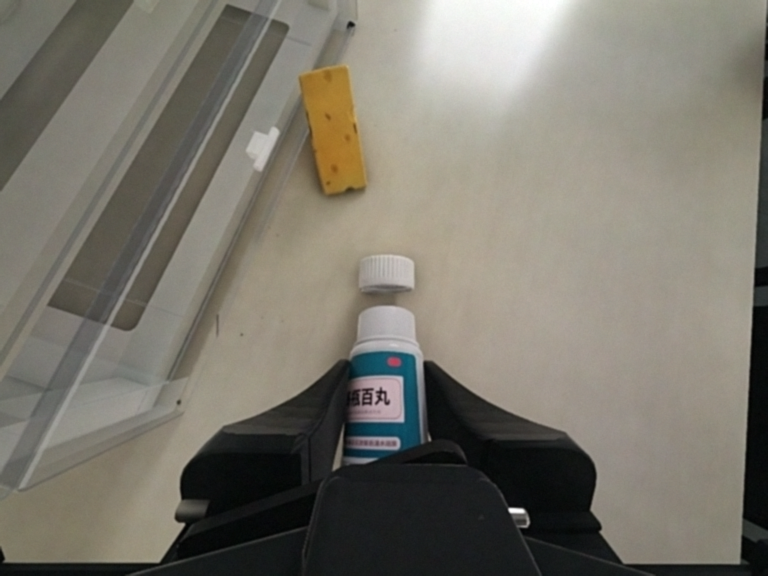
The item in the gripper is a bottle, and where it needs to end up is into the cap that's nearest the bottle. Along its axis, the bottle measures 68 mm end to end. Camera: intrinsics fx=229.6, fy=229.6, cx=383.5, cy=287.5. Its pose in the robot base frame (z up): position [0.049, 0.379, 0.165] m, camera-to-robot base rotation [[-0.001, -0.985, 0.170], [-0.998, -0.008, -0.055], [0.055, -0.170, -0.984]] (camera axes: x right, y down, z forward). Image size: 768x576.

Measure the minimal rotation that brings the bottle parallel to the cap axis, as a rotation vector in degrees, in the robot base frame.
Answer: [0, -23, 1]

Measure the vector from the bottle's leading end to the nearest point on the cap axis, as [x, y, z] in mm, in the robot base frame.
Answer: [0.0, -0.9, -18.6]

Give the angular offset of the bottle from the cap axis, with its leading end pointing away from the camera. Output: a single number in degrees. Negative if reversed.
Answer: +23

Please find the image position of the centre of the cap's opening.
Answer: (386, 289)

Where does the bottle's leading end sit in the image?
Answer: (386, 318)

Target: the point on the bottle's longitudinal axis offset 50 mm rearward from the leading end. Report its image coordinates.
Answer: (385, 423)

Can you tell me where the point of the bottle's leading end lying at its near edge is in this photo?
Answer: (386, 305)

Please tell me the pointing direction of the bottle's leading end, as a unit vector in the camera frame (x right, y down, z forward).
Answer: [0.01, -0.84, 0.54]

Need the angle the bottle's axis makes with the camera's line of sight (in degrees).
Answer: 65 degrees

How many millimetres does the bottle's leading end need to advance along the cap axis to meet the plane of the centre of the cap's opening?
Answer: 19.6 mm

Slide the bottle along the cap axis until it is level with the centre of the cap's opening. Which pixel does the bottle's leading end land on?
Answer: (387, 284)

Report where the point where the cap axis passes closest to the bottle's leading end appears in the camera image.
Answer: (386, 320)

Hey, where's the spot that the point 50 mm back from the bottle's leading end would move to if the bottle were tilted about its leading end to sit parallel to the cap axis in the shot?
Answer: (385, 416)

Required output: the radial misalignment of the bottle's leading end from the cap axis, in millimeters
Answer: 18.6 mm
